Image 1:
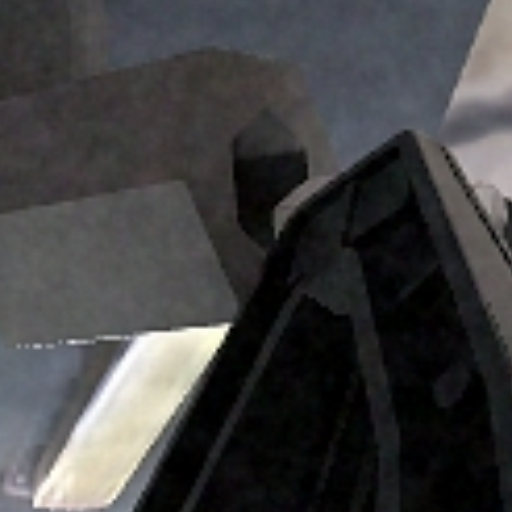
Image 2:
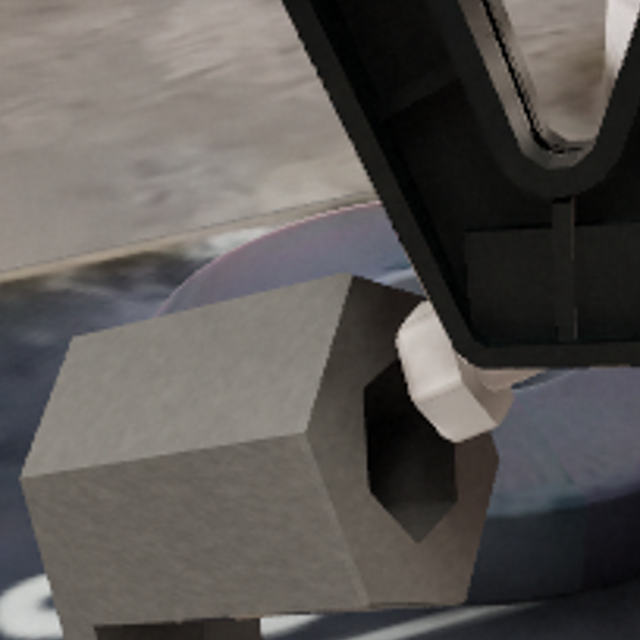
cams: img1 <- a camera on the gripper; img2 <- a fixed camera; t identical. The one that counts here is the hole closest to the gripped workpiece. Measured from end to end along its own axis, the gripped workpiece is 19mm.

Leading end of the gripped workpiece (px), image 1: [308, 239]
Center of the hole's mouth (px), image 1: [273, 185]
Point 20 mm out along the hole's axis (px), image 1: [486, 148]
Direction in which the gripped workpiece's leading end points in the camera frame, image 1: [-0.74, 0.10, 0.67]
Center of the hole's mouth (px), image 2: [412, 448]
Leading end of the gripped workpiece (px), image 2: [428, 378]
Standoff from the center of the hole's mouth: 4 mm
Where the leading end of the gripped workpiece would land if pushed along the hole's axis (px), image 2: [381, 386]
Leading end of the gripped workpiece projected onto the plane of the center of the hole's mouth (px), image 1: [269, 245]

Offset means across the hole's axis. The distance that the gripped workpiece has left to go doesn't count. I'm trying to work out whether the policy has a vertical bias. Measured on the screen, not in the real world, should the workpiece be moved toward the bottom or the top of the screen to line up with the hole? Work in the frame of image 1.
Top

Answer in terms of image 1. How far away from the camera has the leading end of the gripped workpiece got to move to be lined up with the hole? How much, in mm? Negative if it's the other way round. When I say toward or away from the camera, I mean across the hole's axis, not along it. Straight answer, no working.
+2

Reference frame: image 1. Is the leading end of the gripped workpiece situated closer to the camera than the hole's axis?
Yes

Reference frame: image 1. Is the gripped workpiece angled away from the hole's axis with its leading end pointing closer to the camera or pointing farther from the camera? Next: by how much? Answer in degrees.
Farther, 15°

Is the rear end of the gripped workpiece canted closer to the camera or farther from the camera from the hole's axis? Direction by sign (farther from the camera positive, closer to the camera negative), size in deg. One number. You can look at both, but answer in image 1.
-15

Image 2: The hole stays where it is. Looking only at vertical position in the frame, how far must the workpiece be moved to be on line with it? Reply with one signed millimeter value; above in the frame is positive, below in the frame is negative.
-5 mm
